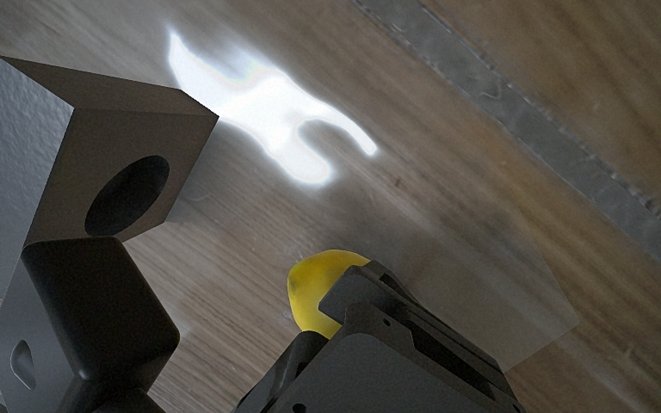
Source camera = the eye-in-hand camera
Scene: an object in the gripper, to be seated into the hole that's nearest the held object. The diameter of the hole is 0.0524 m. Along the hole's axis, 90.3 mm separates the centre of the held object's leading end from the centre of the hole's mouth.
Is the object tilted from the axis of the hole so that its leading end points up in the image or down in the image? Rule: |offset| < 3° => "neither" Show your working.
Leading end at (290, 271)
20 mm back along its center line: (319, 287)
If it were straight, that would be at (319, 290)
The difference has a component of 3.5 px up in the image
At about 1.81 px/mm, that's 3.5 / 1.81 = 1.9 mm
Its back end leans asin(1.9 / 20) = 5° that way, so its leading end points down in the image
Answer: Down
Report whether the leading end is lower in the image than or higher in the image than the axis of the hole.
Higher
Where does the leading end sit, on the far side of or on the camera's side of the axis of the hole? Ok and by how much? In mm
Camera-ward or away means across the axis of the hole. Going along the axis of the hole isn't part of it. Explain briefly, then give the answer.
Leading end at (290, 271), hole at (132, 197)
Gap along the axis ≈ 90.3 mm
Pushed straight in, it lands at (152, 178)
Its miss has a component of 3.1 px away from the camera
Scale that way ≈ 0.88 px/mm
Offset = 3.1 / 0.88 = 3.5 mm
Answer: Far side, 3.5 mm
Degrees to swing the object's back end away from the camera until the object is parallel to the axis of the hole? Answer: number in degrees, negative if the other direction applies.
-9
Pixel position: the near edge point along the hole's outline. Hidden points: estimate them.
(106, 183)
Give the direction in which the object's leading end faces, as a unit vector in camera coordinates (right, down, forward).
[-0.83, -0.51, -0.23]
